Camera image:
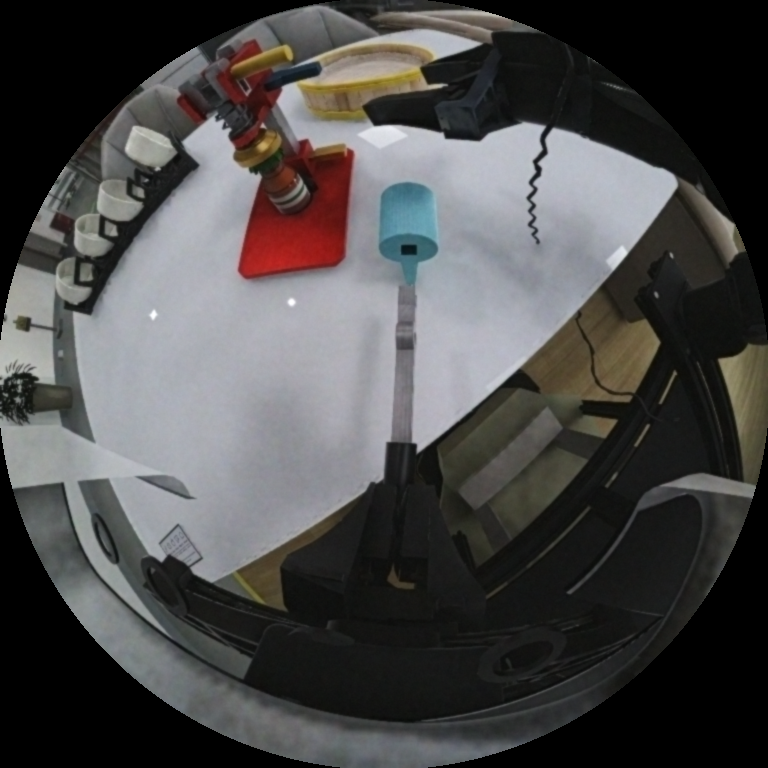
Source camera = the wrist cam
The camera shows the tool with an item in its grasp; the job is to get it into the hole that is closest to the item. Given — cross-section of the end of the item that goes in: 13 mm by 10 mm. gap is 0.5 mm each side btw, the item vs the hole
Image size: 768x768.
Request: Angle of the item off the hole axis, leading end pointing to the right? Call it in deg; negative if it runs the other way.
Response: 1

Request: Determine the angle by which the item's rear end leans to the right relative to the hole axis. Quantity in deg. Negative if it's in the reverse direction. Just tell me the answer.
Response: -1

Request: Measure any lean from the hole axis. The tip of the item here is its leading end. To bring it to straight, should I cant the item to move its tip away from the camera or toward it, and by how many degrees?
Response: Tip toward the camera, 13°

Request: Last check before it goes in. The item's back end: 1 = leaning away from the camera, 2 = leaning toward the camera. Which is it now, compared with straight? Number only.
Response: 2

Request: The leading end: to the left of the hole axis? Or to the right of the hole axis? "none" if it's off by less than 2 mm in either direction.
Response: none

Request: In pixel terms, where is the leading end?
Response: [408, 291]

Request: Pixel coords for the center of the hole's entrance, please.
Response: [408, 250]

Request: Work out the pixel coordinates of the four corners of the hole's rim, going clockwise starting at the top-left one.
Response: [399, 244], [416, 244], [416, 254], [400, 254]

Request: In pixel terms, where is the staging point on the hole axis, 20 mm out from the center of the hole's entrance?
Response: [408, 276]

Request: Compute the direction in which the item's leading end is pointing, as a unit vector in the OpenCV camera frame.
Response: [0.06, -0.97, 0.23]

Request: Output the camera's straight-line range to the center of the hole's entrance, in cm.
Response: 18.7 cm

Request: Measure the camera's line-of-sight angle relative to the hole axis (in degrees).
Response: 60 deg

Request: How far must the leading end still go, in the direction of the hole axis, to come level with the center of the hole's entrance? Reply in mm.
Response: 31.0 mm

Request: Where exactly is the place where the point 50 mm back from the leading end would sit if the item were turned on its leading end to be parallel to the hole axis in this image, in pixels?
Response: [407, 369]

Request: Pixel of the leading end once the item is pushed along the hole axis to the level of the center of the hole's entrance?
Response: [408, 249]

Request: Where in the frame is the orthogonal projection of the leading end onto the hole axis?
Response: [408, 291]
